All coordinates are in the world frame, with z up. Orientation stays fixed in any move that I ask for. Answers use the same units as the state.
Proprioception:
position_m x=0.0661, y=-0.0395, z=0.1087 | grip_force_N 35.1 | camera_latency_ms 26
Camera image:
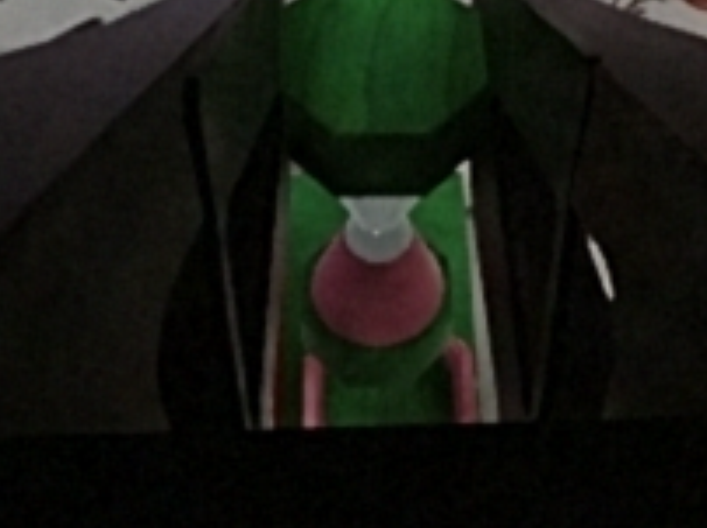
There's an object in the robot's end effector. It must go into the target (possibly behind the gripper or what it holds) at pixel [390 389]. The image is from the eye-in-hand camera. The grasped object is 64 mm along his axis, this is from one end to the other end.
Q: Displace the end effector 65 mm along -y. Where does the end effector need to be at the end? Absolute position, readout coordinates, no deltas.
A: x=0.0661, y=-0.1045, z=0.1087
